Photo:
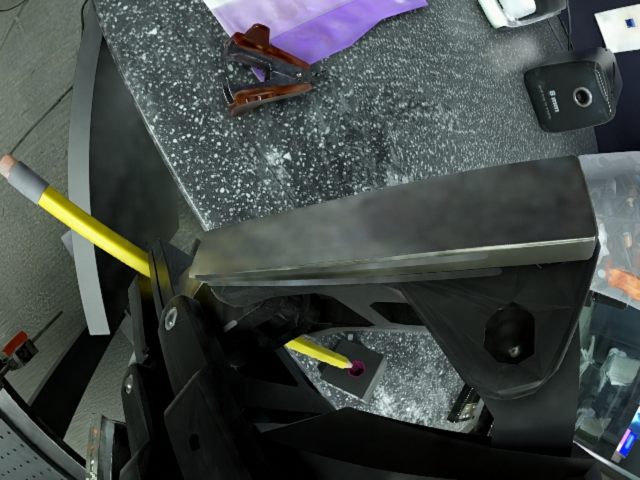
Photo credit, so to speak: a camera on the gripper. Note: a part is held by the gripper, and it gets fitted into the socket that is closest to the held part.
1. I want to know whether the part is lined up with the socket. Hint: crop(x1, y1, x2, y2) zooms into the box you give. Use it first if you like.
crop(310, 300, 410, 400)
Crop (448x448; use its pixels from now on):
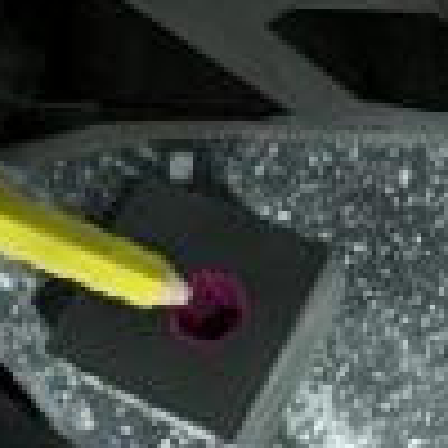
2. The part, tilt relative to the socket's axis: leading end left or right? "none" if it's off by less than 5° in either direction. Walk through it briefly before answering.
Leading end at [198, 300]
30 mm back along its center line: [58, 243]
If it were straight, that would be at [156, 244]
The difference has a component of 103.3 px left
At about 8.76 px/mm, that's 103.3 / 8.76 = 11.8 mm
Its rear end leans asin(11.8 / 30) = 23° that way, so its leading end points right
Answer: Right
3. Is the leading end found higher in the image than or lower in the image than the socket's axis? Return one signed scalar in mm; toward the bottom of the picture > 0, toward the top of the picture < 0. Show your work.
Leading end at [198, 300], socket at [208, 309]
Gap along the axis ≈ 5.3 mm
Pushed straight in, it lands at [204, 308]
Its miss has a component of 1.5 px toward the top of the picture
Scale that way ≈ 7.11 px/mm
Offset = 1.5 / 7.11 = 0.2 mm
Answer: -0.2
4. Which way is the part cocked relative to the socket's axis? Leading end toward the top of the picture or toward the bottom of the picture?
Down
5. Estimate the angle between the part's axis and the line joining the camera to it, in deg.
35
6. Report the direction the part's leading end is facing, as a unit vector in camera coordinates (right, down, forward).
[0.62, 0.52, 0.59]
